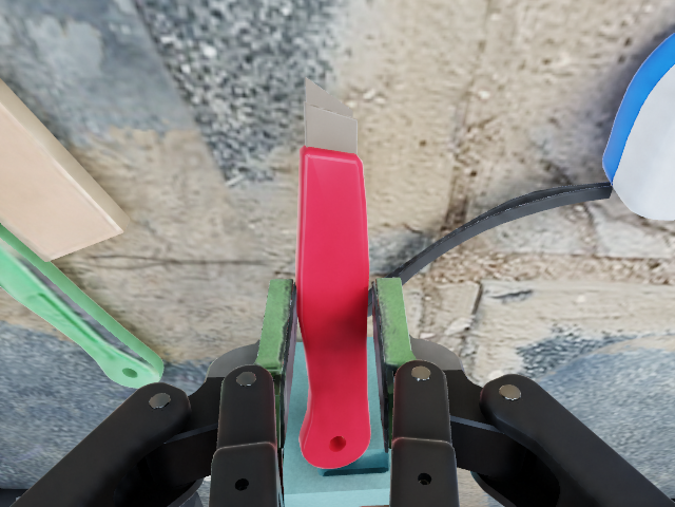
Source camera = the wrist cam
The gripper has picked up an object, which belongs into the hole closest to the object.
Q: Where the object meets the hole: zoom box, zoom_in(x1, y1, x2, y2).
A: zoom_in(140, 197, 450, 507)
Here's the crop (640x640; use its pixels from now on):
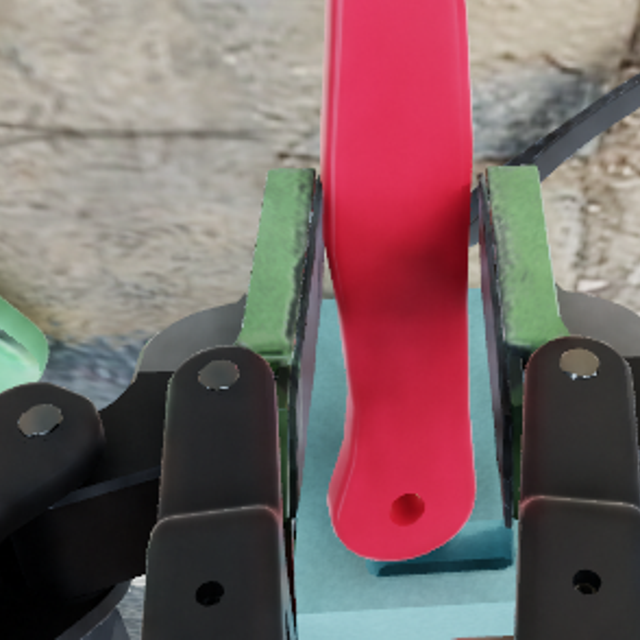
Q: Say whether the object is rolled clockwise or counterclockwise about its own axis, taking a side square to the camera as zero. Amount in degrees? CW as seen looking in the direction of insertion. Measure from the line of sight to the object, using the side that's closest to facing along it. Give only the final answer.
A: counterclockwise, 12°
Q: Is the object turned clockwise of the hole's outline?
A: No.
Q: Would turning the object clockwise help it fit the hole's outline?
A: Yes.
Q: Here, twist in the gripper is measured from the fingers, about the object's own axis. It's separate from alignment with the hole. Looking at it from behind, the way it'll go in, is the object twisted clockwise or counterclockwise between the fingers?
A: counterclockwise
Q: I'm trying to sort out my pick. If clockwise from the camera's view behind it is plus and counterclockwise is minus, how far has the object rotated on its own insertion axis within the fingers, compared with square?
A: -13°
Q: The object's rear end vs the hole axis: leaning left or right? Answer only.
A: right
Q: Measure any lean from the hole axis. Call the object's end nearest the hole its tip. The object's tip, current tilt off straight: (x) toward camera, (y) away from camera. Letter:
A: x
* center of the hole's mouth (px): x=439, y=547
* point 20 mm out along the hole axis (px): x=430, y=495
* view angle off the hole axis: 25°
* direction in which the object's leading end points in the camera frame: [0.02, 0.87, 0.49]
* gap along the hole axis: 2.9 mm
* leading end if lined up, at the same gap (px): x=438, y=540
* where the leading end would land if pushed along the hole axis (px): x=404, y=553
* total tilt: 15°
